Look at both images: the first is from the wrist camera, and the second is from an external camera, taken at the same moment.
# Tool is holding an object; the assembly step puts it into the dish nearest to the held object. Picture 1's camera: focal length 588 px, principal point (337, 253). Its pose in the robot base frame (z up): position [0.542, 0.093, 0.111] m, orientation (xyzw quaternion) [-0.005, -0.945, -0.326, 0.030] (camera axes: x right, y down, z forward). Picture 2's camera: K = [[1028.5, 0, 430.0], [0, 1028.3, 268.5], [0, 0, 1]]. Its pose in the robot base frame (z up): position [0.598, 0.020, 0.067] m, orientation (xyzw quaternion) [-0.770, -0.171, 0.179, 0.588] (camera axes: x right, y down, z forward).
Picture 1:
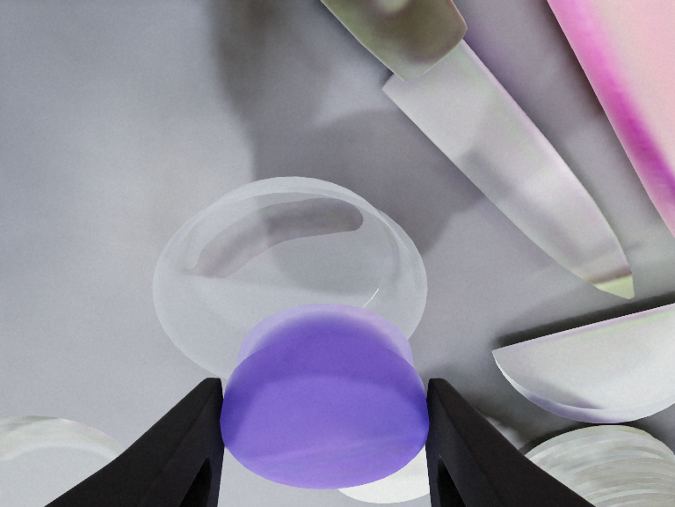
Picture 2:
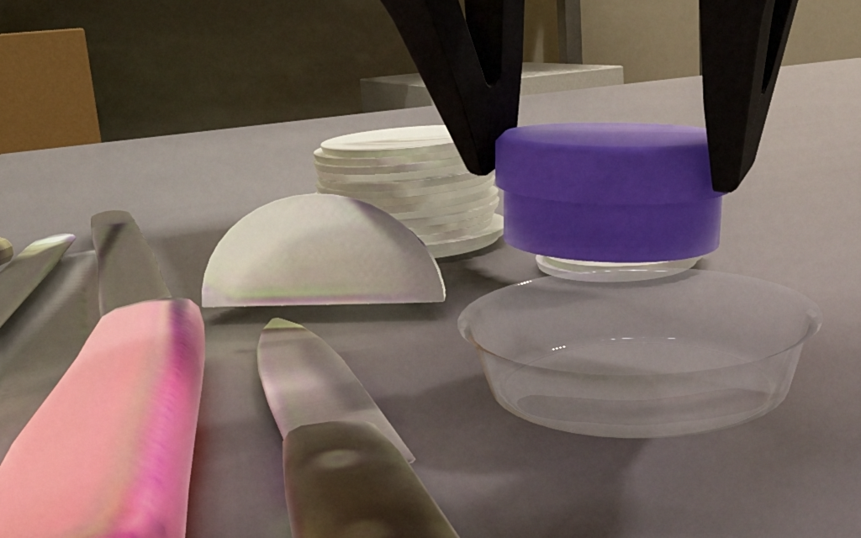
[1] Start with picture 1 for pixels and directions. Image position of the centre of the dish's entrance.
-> (292, 301)
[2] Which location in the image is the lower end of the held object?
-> (325, 363)
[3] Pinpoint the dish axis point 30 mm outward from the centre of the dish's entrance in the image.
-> (292, 414)
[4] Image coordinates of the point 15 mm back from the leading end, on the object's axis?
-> (324, 423)
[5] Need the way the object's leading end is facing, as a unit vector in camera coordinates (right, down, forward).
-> [0.00, -0.65, 0.76]
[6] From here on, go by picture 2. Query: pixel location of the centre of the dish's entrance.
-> (634, 314)
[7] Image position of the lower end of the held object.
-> (609, 238)
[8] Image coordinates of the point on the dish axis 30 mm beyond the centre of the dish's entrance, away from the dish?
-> (629, 137)
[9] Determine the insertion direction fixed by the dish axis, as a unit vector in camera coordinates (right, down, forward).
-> [0.07, 0.97, 0.24]
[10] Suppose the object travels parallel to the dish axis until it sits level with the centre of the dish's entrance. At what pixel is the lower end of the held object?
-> (611, 297)
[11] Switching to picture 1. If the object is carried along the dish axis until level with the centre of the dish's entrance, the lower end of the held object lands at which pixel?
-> (323, 327)
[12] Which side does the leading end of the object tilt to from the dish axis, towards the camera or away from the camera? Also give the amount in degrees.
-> towards, 2 degrees
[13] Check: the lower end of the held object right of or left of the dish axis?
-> right
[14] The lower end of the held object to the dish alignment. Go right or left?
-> left
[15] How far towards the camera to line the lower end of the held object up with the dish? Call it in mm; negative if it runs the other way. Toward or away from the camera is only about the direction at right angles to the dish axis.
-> 8.5
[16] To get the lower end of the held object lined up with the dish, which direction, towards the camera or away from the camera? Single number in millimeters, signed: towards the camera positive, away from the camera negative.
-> 8.5
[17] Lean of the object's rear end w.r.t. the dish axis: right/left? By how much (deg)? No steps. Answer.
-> left, 3 degrees
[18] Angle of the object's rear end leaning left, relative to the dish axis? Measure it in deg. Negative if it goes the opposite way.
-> 3
